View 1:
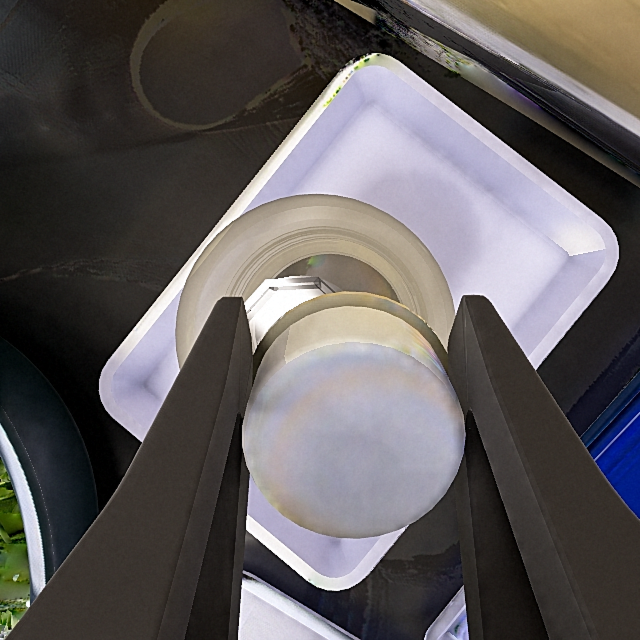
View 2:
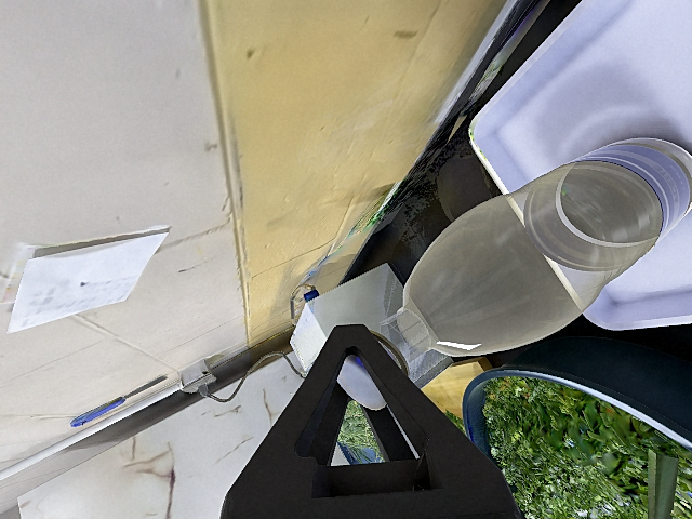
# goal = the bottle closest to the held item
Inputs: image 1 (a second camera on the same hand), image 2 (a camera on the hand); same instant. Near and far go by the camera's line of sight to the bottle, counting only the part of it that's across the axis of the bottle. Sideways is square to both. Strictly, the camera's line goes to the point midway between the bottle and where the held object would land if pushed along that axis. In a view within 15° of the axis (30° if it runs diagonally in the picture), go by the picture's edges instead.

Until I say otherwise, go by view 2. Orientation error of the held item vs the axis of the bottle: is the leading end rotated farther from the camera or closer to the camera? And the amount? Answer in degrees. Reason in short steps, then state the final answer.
If it were straight, the held item would be seen about 68° from end-on
It's seen about 59° from end-on
Its back end leans 68 - 59 = 9° closer to the camera, so its leading end points farther from the camera
Answer: 9° farther
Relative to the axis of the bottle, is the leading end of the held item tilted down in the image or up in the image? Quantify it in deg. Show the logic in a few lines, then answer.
Leading end at [378, 356]
10 mm back along its center line: [366, 371]
If it were straight, that would be at [362, 367]
The difference has a component of 5.6 px down in the image
At about 2.31 px/mm, that's 5.6 / 2.31 = 2.4 mm
Its back end leans asin(2.4 / 10) = 14° that way, so its leading end points up in the image
Answer: 14° up
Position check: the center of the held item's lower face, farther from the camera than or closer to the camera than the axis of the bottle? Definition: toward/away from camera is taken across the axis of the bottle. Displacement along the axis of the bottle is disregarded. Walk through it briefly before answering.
Leading end at [378, 356], bottle at [393, 342]
Gap along the axis ≈ 16.7 mm
Pushed straight on, it lands at [404, 339]
Its miss has a component of 10.7 px closer to the camera
Scale that way ≈ 0.88 px/mm
Offset = 10.7 / 0.88 = 12.2 mm
Answer: Closer
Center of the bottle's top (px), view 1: [294, 342]
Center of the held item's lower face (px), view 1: [349, 391]
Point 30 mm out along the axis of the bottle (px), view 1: [277, 348]
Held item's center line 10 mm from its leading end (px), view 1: [351, 419]
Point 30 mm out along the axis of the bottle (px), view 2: [348, 372]
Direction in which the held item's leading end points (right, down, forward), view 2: [0.62, -0.47, 0.62]
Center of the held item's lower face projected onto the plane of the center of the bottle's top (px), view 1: [348, 381]
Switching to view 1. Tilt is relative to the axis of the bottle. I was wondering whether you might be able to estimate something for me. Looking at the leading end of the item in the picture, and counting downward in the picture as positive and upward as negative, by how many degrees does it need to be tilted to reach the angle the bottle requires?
+17°
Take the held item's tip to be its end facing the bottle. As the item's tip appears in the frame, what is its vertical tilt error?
Tip tilted up
